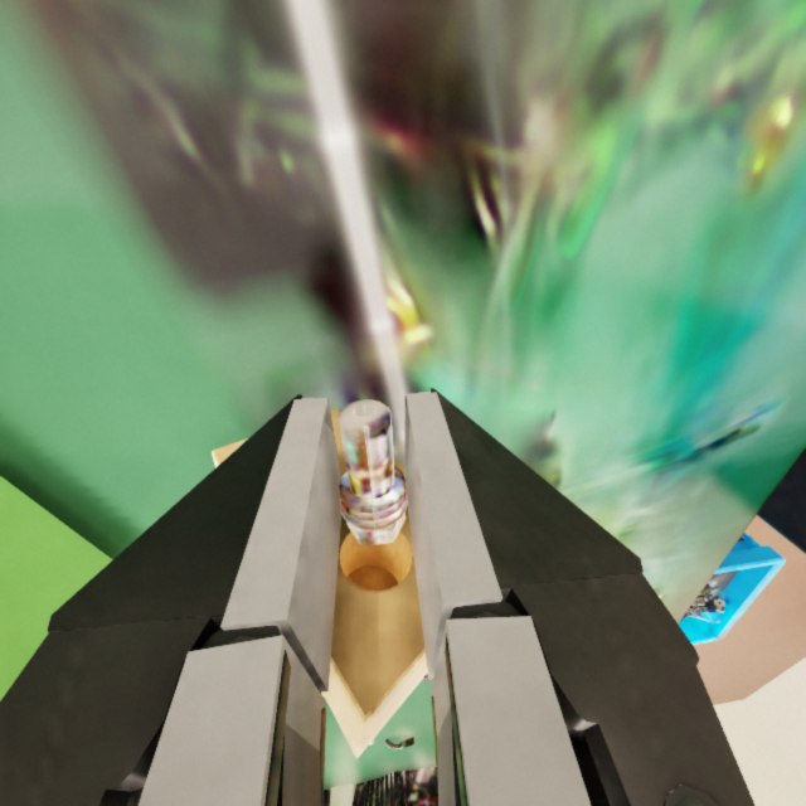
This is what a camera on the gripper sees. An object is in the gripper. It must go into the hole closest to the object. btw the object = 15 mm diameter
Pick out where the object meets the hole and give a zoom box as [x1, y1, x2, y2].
[260, 410, 570, 720]
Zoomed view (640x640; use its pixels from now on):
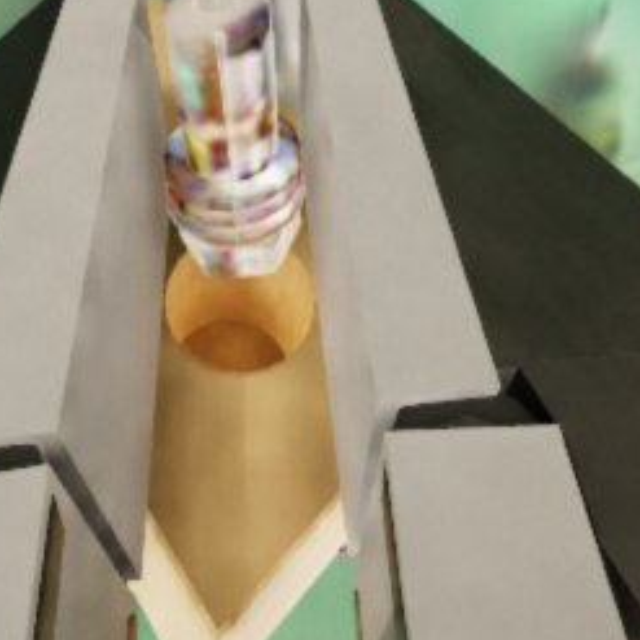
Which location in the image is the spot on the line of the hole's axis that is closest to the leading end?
x=243, y=276
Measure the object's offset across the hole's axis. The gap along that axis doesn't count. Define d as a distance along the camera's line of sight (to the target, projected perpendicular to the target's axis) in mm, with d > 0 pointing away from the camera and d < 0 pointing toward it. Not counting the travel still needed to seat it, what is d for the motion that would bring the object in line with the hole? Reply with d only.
-5.1
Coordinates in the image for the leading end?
x=241, y=233
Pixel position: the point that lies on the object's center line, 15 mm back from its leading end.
x=230, y=135
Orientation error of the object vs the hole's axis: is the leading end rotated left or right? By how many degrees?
9.2 degrees right
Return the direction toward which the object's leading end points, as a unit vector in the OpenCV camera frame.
[0.03, 0.86, 0.50]
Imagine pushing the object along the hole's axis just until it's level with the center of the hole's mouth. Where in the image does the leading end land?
x=239, y=253
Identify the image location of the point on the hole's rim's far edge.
x=248, y=231
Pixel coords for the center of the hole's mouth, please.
x=240, y=295
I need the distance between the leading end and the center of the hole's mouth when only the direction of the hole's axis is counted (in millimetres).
3.5
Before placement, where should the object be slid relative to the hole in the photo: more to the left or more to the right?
It should be slid more to the right.
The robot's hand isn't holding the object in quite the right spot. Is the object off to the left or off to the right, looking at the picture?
It's off to the left.
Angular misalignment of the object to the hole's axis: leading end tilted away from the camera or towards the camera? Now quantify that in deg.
1.2 degrees towards
